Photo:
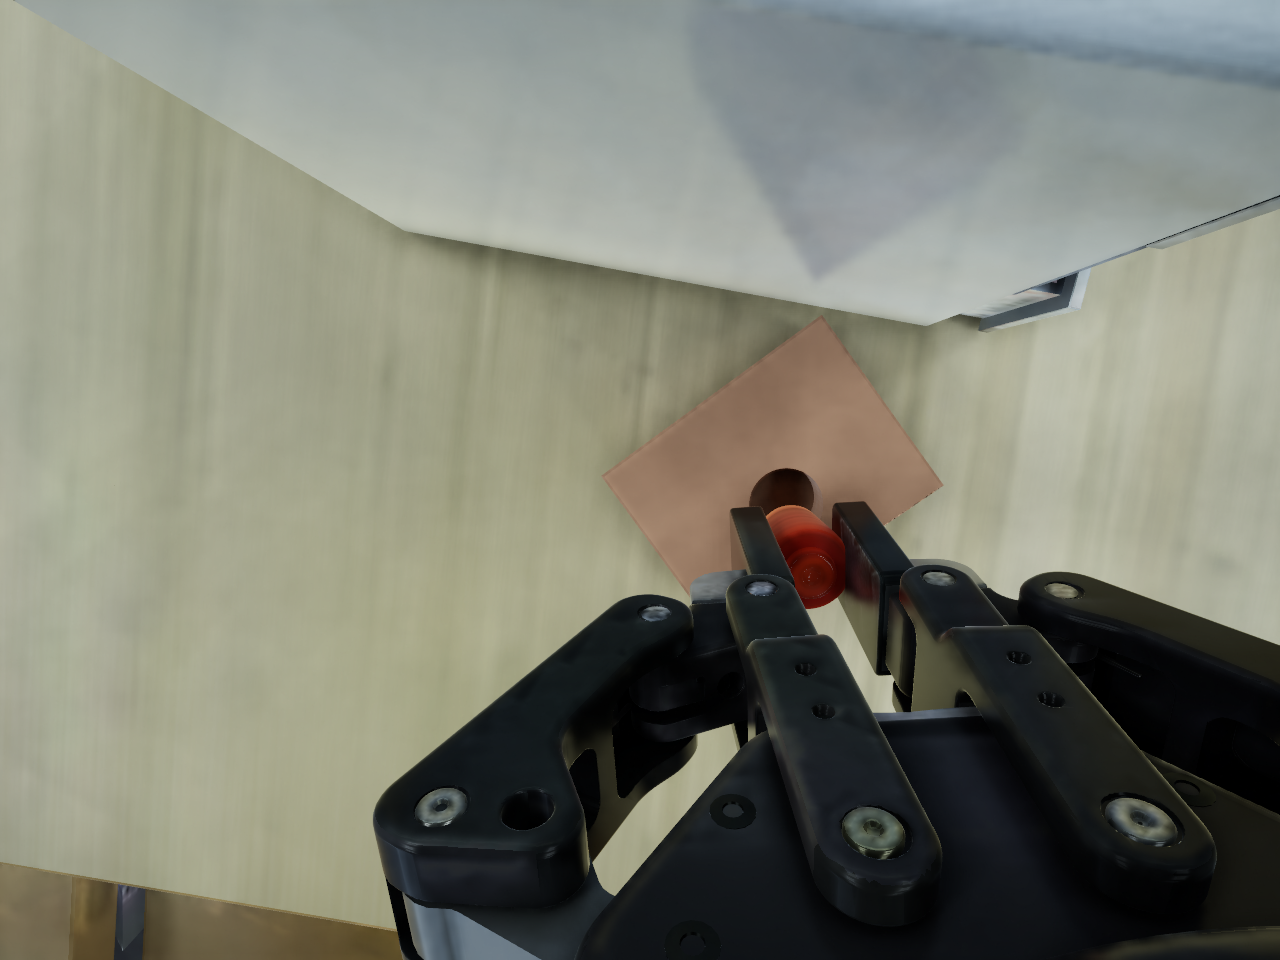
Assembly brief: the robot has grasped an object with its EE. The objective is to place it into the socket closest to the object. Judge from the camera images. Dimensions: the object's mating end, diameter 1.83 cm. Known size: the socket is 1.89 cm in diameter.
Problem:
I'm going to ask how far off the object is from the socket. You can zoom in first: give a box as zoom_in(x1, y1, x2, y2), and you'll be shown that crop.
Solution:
zoom_in(690, 450, 910, 670)
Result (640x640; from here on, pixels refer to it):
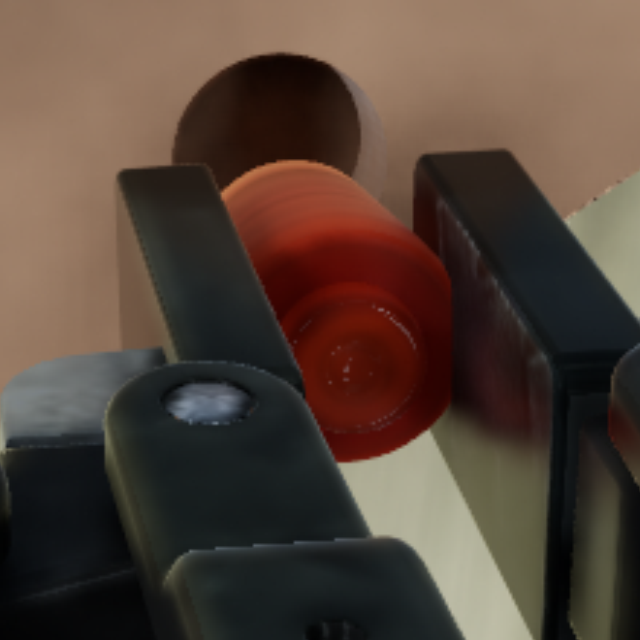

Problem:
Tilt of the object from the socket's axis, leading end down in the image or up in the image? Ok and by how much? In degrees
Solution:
Up, 8°

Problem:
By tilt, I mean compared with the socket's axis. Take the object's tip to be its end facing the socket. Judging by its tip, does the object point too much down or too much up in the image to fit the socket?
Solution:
up

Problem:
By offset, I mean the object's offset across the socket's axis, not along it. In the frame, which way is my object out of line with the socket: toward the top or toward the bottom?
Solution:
bottom

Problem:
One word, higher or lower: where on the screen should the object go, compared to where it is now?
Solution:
higher

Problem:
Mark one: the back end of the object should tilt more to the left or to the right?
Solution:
left

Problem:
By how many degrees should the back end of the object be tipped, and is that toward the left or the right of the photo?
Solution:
4°, toward the left.
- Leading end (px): (290, 248)
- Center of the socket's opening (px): (279, 159)
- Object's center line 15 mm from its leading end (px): (322, 308)
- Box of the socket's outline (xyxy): [172, 53, 388, 264]
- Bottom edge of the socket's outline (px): (277, 264)
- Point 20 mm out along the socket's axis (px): (306, 191)

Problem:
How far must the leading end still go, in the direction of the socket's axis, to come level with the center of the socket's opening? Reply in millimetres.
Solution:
Can't tell exactly when looking along the axis: about 4 to 25 mm. A look from the side would help.
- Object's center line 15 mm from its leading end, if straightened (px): (311, 280)
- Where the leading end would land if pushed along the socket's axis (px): (277, 228)
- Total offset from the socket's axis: 6.2 mm
